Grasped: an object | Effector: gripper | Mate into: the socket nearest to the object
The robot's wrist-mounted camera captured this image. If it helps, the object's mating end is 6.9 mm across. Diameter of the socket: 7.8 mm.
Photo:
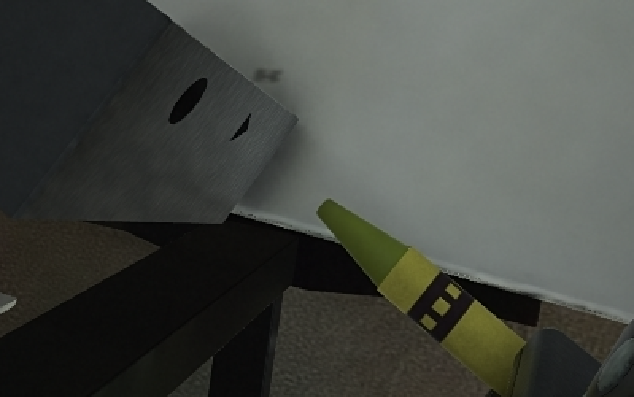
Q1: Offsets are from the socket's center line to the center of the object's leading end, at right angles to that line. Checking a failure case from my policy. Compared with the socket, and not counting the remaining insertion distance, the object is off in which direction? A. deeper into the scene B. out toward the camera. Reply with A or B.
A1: A

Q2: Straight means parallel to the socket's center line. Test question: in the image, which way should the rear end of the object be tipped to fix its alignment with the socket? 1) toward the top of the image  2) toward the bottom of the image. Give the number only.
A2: 1

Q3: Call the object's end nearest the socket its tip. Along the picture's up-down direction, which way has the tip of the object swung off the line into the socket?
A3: Upward

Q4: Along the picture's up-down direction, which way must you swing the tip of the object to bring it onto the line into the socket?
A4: Downward
